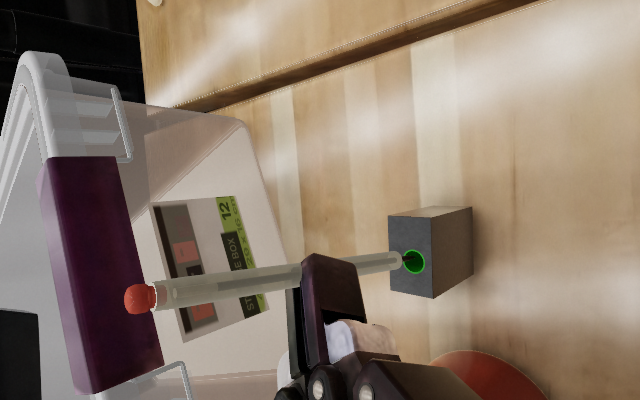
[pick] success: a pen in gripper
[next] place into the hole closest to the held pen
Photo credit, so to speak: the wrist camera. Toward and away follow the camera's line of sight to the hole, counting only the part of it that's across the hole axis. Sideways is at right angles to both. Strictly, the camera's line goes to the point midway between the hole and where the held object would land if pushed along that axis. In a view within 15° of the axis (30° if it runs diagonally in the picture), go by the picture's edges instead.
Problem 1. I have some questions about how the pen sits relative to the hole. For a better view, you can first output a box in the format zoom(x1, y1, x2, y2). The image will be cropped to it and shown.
zoom(350, 200, 450, 300)
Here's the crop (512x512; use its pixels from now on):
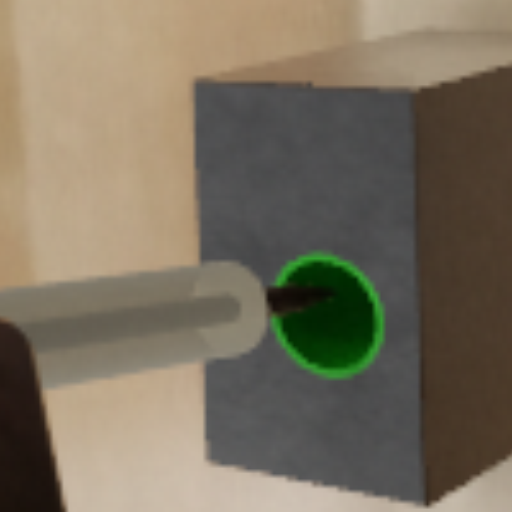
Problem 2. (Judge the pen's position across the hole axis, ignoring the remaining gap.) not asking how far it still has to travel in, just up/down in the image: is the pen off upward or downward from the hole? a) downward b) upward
b
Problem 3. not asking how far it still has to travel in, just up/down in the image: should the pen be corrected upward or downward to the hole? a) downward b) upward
a
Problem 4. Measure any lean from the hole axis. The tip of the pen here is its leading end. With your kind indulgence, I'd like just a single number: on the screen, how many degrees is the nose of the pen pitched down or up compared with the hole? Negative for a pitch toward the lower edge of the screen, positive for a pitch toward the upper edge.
-8°
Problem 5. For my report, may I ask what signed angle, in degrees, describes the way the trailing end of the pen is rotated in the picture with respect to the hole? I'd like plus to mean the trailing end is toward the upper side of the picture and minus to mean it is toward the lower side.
+8°
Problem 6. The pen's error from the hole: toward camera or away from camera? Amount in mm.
Toward camera, 2 mm.
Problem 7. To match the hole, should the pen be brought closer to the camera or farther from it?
Farther
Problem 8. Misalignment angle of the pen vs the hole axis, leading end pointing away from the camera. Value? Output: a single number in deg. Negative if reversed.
-2
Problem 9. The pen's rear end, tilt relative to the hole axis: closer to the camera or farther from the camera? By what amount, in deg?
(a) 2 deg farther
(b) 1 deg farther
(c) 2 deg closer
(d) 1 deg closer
a
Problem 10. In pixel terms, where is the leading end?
[332, 292]
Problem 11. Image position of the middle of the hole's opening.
[326, 315]
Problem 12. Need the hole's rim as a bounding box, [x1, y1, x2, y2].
[277, 260, 376, 370]
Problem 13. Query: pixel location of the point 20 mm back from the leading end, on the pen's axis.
[200, 312]
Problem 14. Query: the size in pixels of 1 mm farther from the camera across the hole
9.2
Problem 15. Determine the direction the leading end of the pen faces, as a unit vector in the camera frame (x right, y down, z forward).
[0.74, 0.02, 0.68]
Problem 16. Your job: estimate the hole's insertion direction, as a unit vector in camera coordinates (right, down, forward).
[0.68, -0.09, 0.73]
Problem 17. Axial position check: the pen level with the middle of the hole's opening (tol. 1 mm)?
Yes
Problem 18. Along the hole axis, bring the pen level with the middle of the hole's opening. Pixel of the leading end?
[333, 292]
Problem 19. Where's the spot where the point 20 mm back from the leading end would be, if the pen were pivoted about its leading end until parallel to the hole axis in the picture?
[217, 339]
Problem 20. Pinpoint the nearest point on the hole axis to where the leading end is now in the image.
[324, 316]
